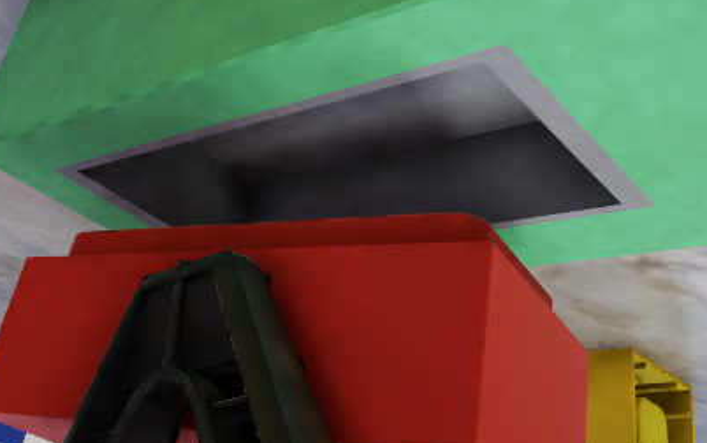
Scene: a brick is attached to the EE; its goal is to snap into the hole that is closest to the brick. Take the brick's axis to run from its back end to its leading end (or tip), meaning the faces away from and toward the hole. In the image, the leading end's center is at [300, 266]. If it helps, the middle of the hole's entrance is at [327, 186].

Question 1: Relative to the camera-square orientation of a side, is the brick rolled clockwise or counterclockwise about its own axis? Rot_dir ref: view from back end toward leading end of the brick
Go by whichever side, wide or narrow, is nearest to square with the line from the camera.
Counterclockwise

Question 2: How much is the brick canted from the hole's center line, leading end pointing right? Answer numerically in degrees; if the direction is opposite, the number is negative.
+1

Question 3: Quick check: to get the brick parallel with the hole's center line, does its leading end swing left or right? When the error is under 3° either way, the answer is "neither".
neither

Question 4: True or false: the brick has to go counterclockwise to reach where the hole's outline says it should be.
True.

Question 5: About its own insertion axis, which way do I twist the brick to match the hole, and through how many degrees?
Counterclockwise, through 9 degrees.

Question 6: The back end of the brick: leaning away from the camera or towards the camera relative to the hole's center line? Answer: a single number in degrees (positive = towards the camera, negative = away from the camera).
-1

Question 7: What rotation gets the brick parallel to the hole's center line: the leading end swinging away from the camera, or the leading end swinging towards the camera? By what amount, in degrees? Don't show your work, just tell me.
Away, 1°

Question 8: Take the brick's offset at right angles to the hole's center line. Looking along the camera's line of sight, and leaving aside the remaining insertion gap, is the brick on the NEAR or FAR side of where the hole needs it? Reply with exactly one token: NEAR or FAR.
FAR

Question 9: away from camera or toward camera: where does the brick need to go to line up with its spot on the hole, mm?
toward camera, 4 mm

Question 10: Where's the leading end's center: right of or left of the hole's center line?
Left

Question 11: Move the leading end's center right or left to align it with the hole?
Right

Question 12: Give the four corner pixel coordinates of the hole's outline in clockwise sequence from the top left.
[76, 171], [483, 61], [622, 204], [232, 263]

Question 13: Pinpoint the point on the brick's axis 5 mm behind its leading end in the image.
[293, 304]

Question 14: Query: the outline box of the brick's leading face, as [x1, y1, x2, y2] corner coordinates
[65, 208, 560, 304]

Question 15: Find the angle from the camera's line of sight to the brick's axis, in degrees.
71°

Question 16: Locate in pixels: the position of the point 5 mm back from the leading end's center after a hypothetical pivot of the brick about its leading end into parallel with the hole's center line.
[293, 304]

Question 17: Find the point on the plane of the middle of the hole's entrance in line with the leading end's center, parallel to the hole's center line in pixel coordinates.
[313, 197]

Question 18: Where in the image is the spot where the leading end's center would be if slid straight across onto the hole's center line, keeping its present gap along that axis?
[315, 256]
